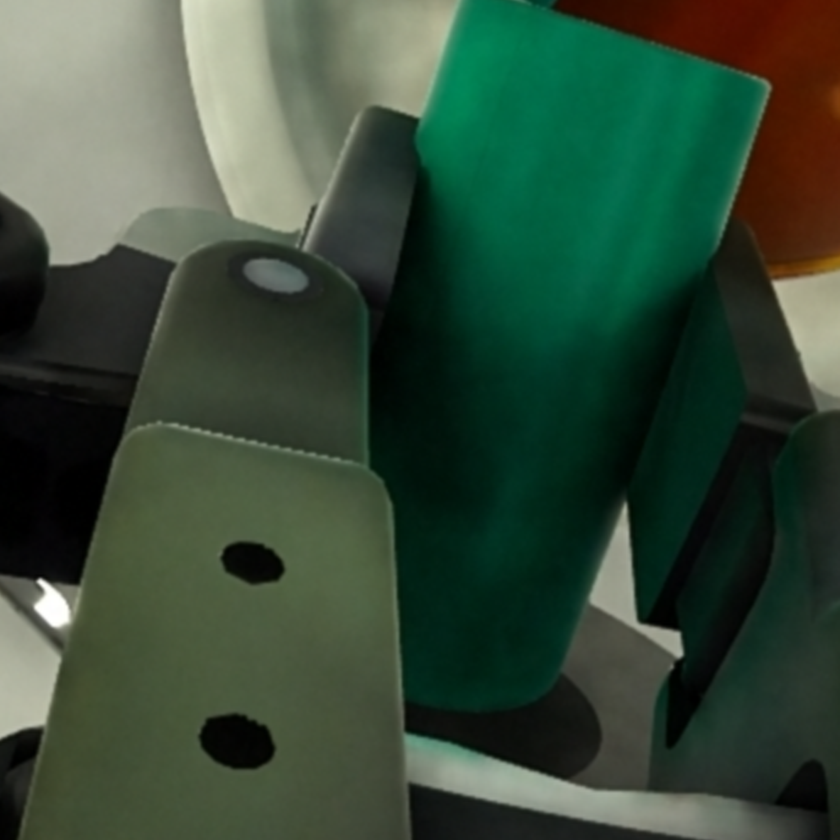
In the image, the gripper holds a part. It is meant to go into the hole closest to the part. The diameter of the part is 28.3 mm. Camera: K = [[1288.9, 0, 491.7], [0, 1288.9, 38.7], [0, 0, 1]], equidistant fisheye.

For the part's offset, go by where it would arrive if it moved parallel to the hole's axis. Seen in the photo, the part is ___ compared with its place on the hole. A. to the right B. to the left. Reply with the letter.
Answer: B
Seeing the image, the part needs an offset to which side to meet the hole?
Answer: The right
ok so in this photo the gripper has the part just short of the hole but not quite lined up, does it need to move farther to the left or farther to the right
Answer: farther to the right
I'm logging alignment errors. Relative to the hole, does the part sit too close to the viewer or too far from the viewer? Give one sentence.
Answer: It sits too far from the viewer.
